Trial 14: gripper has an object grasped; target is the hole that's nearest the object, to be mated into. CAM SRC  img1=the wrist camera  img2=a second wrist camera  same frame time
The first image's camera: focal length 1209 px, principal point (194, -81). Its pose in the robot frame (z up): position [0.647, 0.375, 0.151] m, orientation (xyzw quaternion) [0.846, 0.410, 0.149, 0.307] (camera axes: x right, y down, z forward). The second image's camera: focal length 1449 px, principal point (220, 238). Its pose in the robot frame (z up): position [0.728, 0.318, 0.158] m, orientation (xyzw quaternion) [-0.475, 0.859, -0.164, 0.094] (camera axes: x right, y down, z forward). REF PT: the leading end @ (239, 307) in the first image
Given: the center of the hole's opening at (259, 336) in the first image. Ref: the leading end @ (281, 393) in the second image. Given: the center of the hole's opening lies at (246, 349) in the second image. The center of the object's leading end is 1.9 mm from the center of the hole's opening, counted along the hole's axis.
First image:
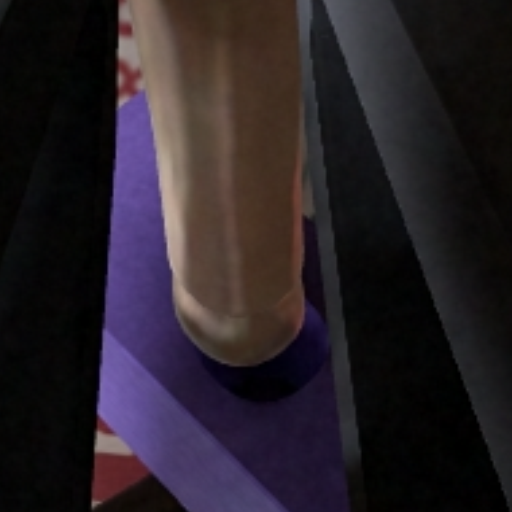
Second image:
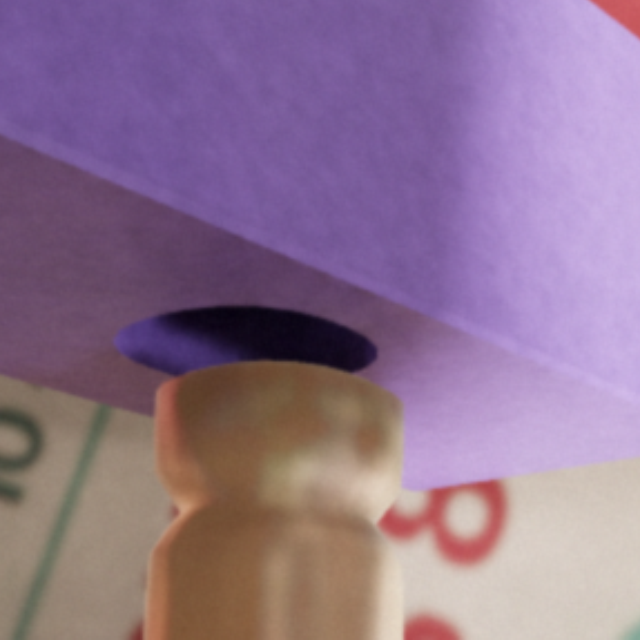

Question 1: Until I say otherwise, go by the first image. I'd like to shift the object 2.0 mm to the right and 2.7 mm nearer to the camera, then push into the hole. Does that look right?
Yes. It's already straight, so go ahead.

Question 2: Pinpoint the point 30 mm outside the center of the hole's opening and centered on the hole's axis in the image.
(243, 168)

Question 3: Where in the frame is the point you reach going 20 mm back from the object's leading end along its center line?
(231, 199)

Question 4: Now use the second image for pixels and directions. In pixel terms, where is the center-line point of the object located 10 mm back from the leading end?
(276, 563)

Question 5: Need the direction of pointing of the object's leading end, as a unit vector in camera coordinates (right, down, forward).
[0.04, -0.93, 0.37]

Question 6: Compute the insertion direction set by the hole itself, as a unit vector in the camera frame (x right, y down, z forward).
[0.02, -0.93, 0.37]

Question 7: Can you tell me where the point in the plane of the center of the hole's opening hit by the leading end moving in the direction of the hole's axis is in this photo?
(281, 363)

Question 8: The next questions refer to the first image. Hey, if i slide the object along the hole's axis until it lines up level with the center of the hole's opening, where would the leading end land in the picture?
(240, 317)
